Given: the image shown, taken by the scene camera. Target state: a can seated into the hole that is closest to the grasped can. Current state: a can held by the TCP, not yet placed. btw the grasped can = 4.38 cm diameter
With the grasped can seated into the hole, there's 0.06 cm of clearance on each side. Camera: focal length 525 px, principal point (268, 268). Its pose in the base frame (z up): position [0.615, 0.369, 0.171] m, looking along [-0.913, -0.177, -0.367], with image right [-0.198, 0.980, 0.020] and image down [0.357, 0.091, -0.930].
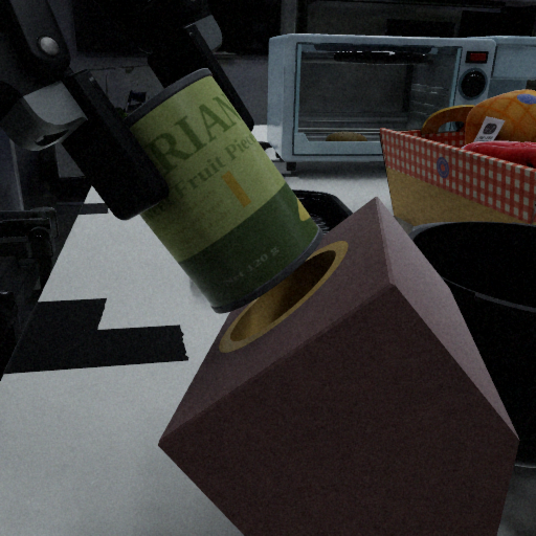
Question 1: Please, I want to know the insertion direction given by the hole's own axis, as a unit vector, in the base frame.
[0.00, 0.67, -0.75]
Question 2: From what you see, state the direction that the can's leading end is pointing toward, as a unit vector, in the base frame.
[-0.04, 0.60, -0.80]
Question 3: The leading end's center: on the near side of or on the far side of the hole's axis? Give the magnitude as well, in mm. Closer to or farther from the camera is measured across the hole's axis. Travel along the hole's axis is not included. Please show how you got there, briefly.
Leading end at (267, 270), hole at (281, 294)
Gap along the axis ≈ 9.3 mm
Pushed straight in, it lands at (285, 291)
Its miss has a component of 0.6 px to the near side
Scale that way ≈ 0.64 px/mm
Offset = 0.6 / 0.64 = 0.9 mm
So: 0.9 mm to the near side
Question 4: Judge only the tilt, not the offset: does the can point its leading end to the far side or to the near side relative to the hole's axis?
far side
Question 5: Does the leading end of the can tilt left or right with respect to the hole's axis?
left
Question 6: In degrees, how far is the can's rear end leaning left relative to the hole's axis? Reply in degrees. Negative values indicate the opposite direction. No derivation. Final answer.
-3
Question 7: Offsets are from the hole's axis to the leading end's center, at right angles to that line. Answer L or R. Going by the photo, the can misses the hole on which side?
R
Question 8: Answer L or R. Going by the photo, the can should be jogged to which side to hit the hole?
L
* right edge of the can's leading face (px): (321, 230)
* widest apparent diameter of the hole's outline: 136 px
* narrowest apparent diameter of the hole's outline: 29 px
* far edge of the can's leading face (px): (259, 260)
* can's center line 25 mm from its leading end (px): (222, 209)
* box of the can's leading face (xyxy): [214, 230, 323, 314]
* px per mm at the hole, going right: 3.0
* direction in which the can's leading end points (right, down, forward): [0.58, 0.78, 0.22]
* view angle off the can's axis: 77°
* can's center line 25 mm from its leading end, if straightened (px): (218, 211)
